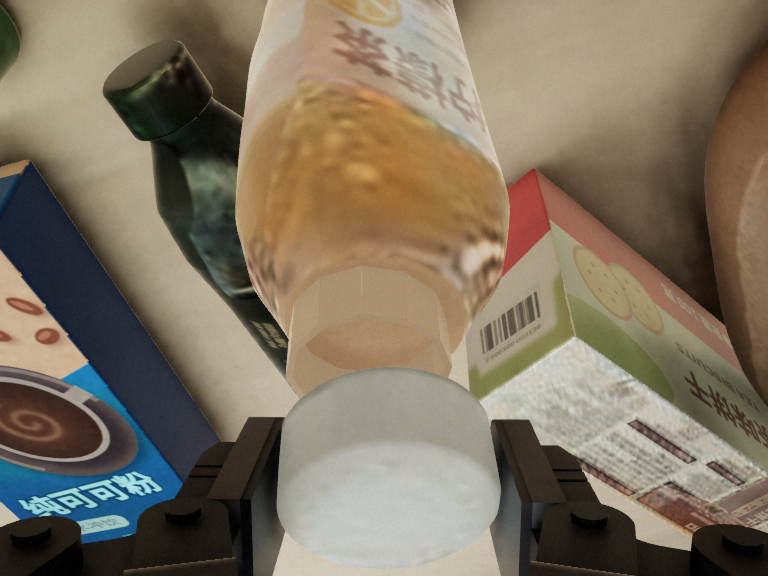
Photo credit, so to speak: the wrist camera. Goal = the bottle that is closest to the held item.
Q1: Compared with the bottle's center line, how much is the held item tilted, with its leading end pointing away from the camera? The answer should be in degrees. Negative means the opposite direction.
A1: 1
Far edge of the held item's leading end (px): (385, 495)
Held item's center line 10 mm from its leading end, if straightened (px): (386, 481)
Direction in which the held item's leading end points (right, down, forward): [-0.05, -0.66, 0.75]
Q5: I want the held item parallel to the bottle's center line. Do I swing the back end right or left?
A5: Left
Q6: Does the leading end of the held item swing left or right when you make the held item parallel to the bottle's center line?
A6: Right
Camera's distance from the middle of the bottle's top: 16.5 cm
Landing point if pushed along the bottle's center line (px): (383, 373)
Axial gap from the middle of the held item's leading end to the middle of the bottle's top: 15 mm
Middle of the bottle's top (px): (368, 373)
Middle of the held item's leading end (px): (385, 435)
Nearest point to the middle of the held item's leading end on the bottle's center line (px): (368, 435)
